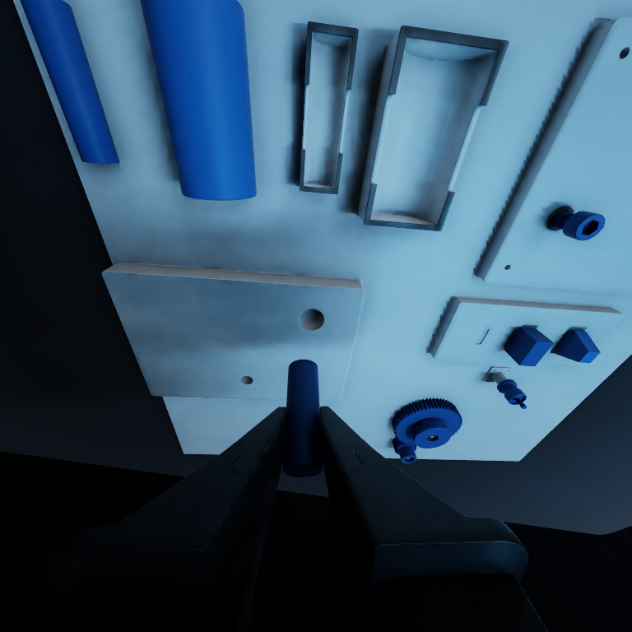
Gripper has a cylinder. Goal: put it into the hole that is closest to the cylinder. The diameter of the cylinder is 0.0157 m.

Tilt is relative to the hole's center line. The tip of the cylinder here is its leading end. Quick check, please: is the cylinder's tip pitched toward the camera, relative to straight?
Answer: Yes
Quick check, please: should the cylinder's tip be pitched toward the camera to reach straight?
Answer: No
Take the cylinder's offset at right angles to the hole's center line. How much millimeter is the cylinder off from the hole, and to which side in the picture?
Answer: 4 mm to the left
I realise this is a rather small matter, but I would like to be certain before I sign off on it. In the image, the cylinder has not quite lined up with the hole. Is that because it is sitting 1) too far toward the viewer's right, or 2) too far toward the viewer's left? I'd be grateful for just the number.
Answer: 2
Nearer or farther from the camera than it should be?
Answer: farther
